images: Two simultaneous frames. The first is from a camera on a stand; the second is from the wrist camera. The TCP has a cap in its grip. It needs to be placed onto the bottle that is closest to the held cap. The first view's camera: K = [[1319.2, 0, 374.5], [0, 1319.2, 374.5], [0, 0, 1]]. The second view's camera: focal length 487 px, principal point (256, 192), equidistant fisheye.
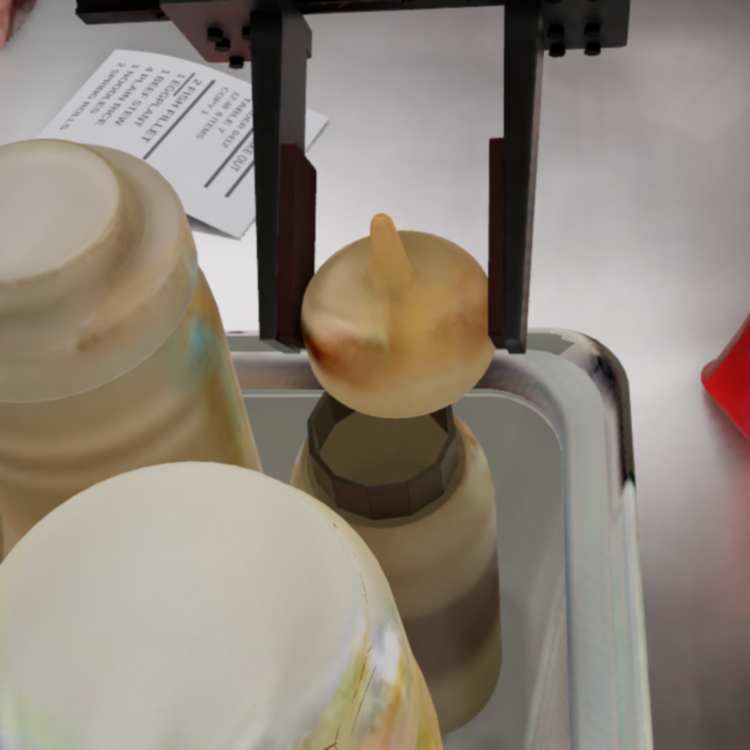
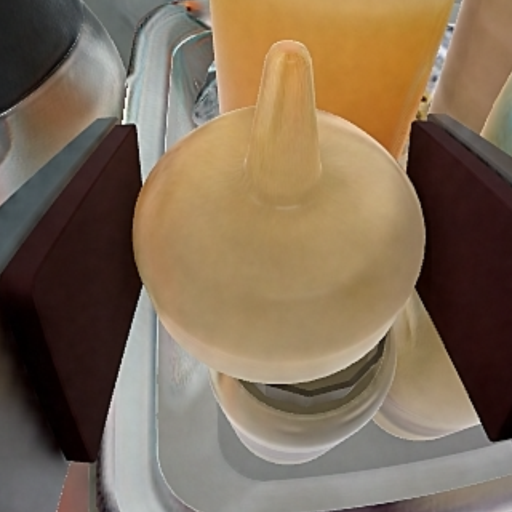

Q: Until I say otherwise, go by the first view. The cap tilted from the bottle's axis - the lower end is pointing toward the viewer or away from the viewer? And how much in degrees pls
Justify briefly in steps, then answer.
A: If it were straight, the cap would be seen about 39° from end-on
It's seen about 37° from end-on
Its top leans 39 - 37 = 2° toward the viewer, so its lower end points away from the viewer
=> away, 2°

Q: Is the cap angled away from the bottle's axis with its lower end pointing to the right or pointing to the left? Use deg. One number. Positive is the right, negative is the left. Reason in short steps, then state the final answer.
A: Lower end at (402, 341)
30 mm back along its center line: (387, 254)
If it were straight, that would be at (391, 250)
The difference has a component of 4.8 px to the left
At about 4.88 px/mm, that's 4.8 / 4.88 = 1.0 mm
Its top leans asin(1.0 / 30) = 2° that way, so its lower end points to the right
=> +2
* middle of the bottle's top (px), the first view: (380, 427)
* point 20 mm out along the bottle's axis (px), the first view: (373, 378)
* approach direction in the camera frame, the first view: [0.09, 0.60, 0.79]
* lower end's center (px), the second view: (277, 258)
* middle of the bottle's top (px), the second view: (309, 316)
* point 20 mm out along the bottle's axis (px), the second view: (317, 279)
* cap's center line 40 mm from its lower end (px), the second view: (288, 56)
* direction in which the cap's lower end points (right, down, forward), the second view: [0.01, 0.60, 0.80]
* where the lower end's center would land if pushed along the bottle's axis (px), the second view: (275, 323)
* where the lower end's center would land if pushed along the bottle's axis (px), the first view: (412, 423)
